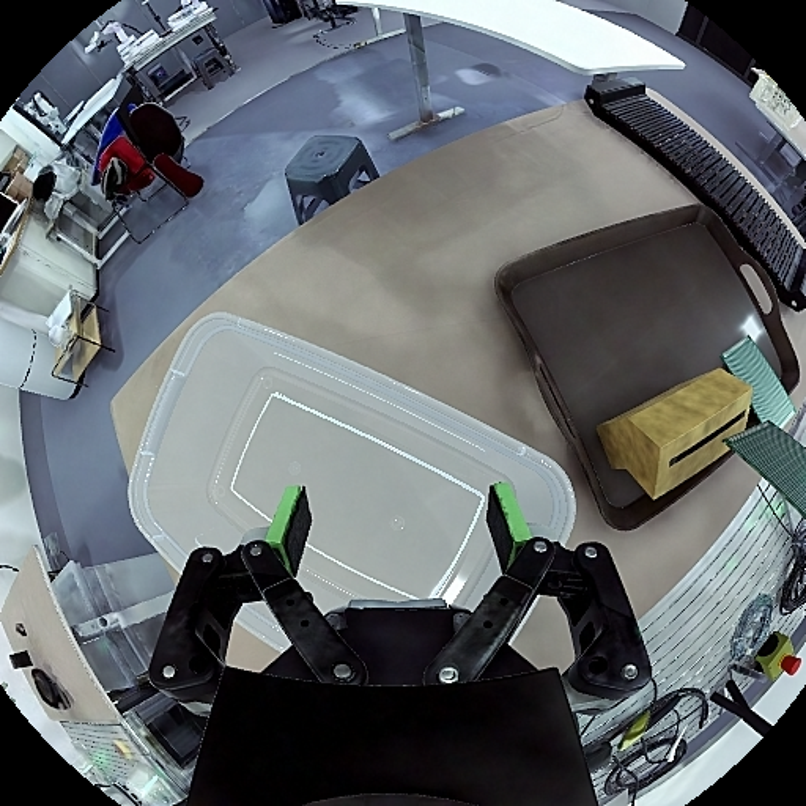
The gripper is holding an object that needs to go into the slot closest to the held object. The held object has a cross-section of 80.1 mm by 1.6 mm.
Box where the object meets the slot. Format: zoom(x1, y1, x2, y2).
zoom(630, 340, 800, 510)
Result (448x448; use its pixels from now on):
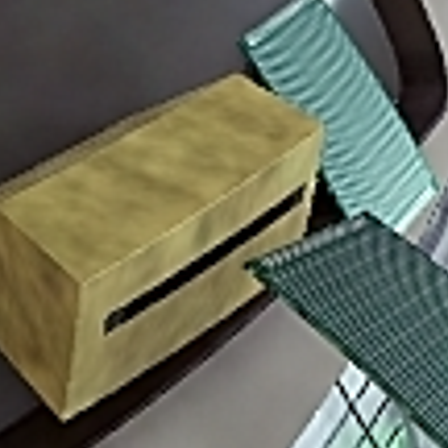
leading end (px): [311, 236]
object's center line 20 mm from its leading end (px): [358, 272]
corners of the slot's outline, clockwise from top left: [123, 306], [294, 192], [291, 208], [121, 323]
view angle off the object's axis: 68 degrees
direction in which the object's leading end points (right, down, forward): [-0.08, -0.45, 0.89]
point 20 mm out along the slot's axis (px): [259, 290]
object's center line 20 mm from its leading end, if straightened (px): [357, 272]
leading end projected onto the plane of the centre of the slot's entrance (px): [260, 198]
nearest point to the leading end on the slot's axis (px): [265, 295]
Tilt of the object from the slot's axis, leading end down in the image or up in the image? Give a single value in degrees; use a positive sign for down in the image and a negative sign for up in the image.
0
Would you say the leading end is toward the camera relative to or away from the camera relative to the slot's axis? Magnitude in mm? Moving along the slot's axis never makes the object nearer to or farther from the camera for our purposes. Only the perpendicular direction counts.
Can't tell exactly from this view: somewhere between 1.0 mm toward and 12.0 mm away. A closer look or another angle would help.
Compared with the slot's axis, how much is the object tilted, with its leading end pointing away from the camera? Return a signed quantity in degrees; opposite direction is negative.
-1
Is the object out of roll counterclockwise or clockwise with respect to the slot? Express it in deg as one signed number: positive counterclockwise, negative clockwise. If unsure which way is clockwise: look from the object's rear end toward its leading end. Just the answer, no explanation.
-15
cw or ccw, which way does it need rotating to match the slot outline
ccw
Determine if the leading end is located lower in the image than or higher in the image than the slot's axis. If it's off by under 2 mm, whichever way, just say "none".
higher
